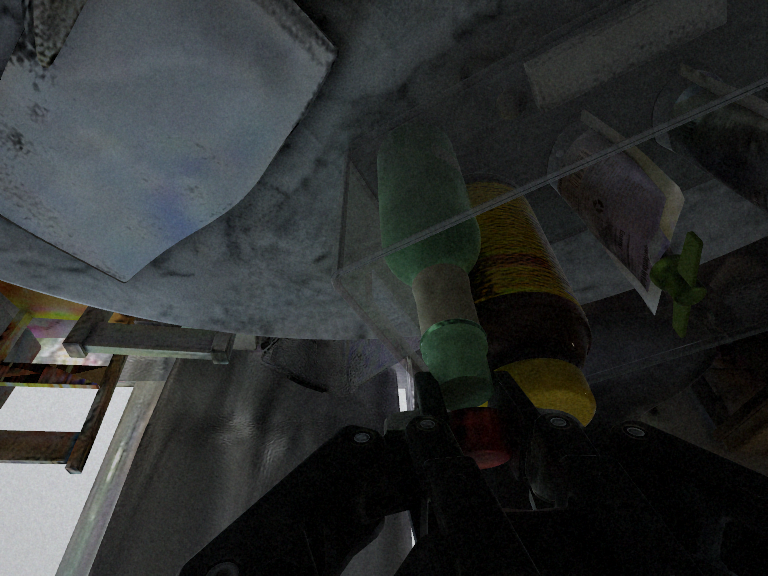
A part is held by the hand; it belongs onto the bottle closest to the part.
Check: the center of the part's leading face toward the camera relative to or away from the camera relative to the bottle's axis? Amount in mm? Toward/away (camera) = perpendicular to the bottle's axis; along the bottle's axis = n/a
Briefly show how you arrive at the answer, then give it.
Leading end at (469, 420), bottle at (463, 394)
Gap along the axis ≈ 10.4 mm
Pushed straight on, it lands at (464, 393)
Its miss has a component of 0.2 px toward the camera
Scale that way ≈ 1.56 px/mm
Offset = 0.2 / 1.56 = 0.1 mm
Final answer: toward, 0.1 mm
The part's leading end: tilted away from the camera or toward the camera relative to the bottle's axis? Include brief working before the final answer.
If it were straight, the part would be seen about 61° from end-on
It's seen about 70° from end-on
Its rear end leans 70 - 61 = 9° away from the camera, so its leading end points toward the camera
Final answer: toward
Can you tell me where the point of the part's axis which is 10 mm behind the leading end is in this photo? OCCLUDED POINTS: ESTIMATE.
(474, 450)
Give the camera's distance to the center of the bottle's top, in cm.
16.4 cm
